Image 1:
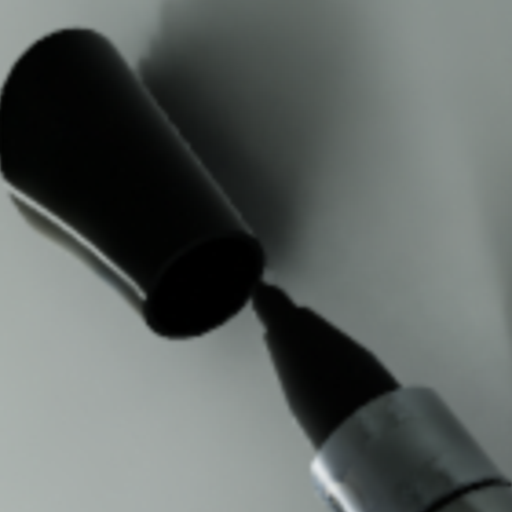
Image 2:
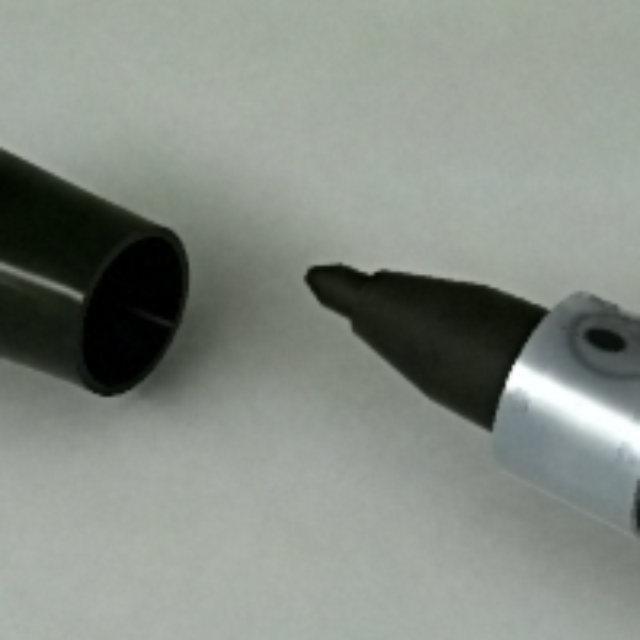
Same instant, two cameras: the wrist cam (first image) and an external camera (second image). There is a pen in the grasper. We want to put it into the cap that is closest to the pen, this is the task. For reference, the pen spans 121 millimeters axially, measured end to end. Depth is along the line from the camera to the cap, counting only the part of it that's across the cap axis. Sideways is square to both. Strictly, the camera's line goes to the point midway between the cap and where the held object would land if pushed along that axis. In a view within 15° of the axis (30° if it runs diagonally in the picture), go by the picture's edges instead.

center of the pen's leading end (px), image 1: [255, 284]
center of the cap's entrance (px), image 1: [205, 285]
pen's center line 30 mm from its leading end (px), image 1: [412, 488]
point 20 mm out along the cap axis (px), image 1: [296, 401]
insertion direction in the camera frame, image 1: [-0.56, -0.62, 0.55]
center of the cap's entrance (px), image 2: [133, 312]
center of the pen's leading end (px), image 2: [307, 273]
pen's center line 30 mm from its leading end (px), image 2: [615, 415]
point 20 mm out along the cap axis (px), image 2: [326, 395]
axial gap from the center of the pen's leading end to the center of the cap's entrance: 11.4 mm
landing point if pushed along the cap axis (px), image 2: [201, 231]
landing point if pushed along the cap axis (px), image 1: [202, 220]
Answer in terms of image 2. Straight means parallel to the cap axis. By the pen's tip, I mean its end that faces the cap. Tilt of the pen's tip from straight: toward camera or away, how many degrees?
Away, 2°
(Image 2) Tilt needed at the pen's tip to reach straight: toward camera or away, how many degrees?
Toward, 2°
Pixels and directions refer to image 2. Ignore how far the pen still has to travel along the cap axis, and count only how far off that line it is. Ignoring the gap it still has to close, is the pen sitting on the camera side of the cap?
No
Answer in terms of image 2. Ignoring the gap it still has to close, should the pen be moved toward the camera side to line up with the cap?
Yes
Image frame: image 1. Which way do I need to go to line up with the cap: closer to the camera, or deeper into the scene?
Deeper into the scene.
